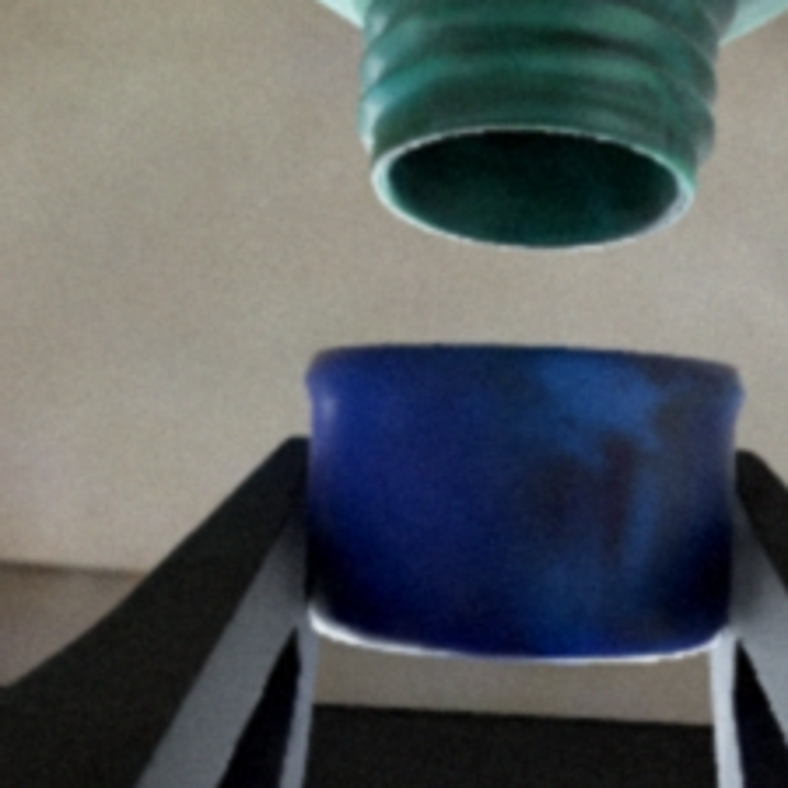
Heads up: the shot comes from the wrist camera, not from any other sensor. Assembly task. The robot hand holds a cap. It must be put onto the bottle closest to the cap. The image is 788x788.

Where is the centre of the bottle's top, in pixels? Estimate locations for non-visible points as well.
(532, 193)

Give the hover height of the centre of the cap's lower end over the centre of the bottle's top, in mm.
13.8

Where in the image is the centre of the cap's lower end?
(525, 364)

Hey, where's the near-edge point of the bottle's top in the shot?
(536, 122)

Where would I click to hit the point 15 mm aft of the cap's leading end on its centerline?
(518, 561)

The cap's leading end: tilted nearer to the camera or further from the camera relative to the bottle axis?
nearer

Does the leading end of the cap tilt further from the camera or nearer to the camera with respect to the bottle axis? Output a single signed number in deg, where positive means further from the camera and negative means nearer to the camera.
-11

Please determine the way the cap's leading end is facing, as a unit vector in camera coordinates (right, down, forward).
[0.04, -0.96, 0.28]

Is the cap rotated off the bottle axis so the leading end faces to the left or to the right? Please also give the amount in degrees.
1 deg left

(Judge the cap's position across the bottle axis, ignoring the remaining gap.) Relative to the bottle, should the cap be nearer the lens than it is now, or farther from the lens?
Nearer

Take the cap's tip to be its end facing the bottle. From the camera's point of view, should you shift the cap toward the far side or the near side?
The near side

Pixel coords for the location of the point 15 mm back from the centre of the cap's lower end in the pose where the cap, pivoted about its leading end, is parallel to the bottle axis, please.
(515, 560)

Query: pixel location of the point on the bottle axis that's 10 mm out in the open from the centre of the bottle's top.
(526, 309)

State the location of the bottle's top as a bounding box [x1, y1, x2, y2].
[370, 122, 696, 251]

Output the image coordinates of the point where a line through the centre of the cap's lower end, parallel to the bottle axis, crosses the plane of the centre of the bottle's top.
(533, 205)
